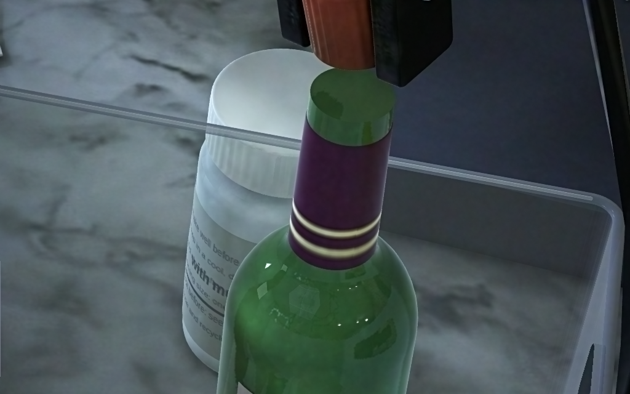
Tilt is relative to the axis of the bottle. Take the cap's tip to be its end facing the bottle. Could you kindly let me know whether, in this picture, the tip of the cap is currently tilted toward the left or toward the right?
The tip is tilted toward the right.
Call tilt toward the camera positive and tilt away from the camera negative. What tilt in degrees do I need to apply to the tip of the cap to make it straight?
+3°
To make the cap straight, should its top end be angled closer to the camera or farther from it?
It should be angled farther from the camera.
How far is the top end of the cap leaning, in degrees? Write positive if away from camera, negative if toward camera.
-3°
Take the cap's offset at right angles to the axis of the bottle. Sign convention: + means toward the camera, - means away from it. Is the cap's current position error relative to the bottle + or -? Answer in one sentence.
The error is +.
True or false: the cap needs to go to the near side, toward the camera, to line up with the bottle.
False
